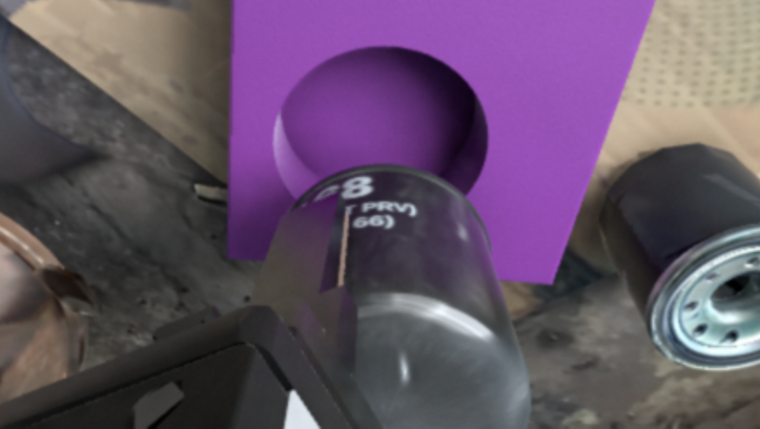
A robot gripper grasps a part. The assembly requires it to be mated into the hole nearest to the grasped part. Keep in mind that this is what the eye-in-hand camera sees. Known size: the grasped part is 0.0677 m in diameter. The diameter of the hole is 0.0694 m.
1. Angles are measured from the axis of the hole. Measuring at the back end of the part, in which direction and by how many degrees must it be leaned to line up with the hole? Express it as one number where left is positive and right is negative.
-2°
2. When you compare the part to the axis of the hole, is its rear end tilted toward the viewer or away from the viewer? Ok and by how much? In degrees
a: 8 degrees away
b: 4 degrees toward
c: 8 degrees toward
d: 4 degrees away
c
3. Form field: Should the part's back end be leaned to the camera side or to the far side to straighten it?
The back end should be leaned 8° to the far side.
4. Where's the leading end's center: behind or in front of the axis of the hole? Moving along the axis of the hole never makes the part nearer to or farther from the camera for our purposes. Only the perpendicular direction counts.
behind
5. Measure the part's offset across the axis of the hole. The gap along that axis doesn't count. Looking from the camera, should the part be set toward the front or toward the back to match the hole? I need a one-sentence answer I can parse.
It should be set toward the front.
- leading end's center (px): [382, 260]
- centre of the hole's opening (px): [381, 148]
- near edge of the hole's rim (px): [374, 46]
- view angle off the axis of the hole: 30 degrees
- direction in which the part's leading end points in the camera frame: [-0.01, -0.41, 0.91]
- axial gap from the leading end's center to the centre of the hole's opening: 24 mm
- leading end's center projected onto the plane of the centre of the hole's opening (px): [379, 215]
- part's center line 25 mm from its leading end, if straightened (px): [386, 317]
